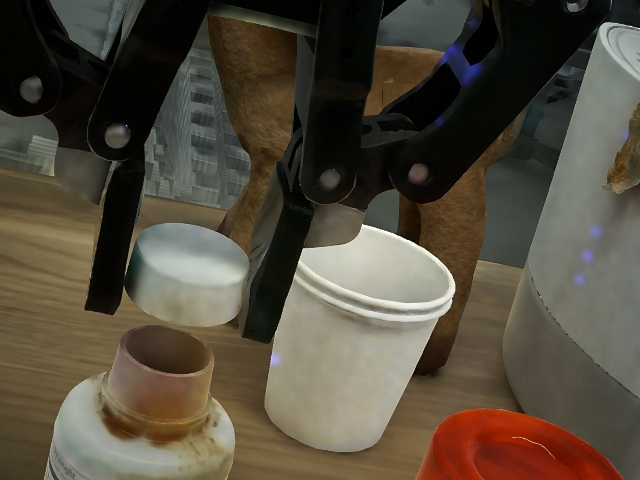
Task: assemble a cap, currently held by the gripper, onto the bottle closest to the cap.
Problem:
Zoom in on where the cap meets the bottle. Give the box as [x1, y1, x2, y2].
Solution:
[80, 200, 310, 430]
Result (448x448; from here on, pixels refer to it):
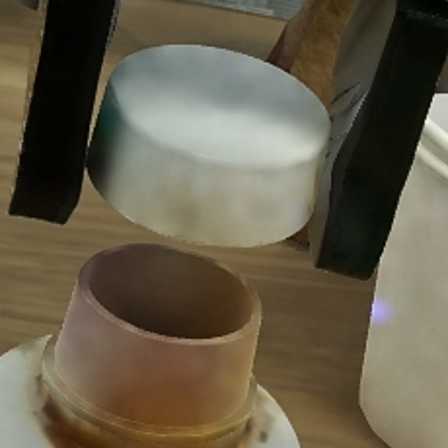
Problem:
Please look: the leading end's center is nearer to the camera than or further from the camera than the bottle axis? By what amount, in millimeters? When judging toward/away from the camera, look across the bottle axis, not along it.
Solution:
1.8 mm further
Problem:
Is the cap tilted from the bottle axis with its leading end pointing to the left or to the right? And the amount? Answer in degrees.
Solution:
0°
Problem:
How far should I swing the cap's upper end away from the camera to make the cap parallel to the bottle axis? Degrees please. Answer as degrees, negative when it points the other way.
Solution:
+3
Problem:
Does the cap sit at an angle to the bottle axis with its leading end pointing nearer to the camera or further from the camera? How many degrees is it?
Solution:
3° further
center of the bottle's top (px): x=171, y=291
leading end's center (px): x=199, y=184
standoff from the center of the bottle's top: 13.8 mm
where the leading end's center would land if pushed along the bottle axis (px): x=174, y=284
